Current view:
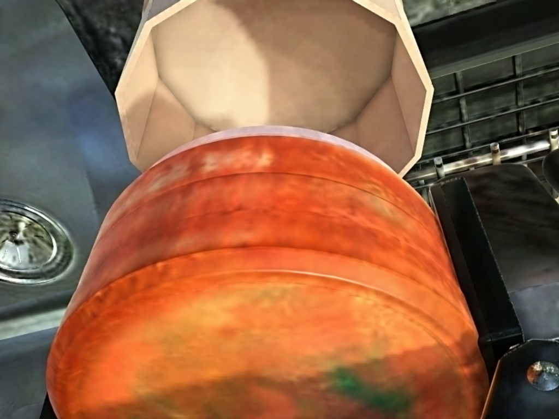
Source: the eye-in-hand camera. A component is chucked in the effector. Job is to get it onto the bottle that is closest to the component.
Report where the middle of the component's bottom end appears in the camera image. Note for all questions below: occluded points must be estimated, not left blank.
[272, 259]

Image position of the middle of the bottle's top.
[274, 126]

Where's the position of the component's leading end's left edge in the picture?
[116, 257]

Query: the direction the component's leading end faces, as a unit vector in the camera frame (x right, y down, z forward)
[0.01, -0.63, 0.78]

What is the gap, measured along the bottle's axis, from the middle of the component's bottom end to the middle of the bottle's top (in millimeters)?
16

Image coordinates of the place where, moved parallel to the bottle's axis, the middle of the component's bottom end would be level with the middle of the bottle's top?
[272, 208]

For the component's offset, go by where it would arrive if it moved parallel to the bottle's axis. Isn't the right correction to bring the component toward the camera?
Yes

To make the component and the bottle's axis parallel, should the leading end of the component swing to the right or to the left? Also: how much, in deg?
1° left

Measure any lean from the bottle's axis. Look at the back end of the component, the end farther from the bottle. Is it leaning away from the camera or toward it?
Toward it

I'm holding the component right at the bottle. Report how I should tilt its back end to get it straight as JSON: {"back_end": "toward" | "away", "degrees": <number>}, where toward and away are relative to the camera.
{"back_end": "away", "degrees": 4}
